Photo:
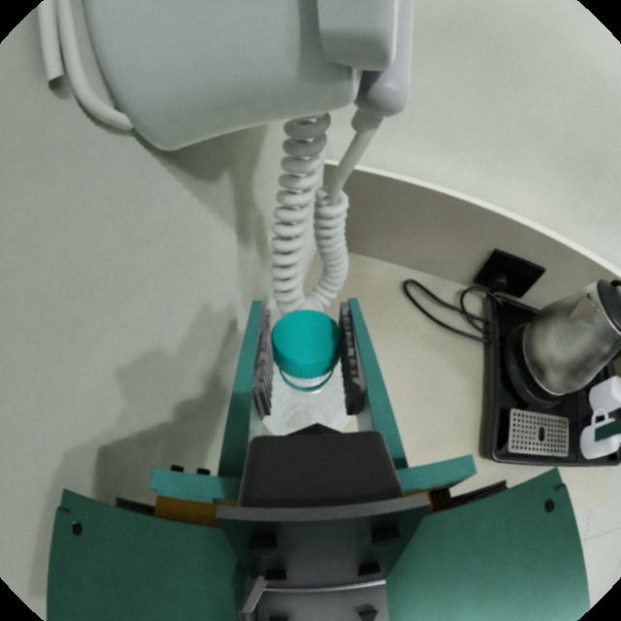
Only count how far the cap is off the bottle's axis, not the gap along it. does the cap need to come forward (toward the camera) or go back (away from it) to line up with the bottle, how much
back, 1.8 mm
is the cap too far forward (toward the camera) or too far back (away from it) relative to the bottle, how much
too far forward, 1.8 mm
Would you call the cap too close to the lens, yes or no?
Yes
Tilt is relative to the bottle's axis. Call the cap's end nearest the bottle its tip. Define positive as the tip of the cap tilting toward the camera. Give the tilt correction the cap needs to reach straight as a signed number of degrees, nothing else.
-14
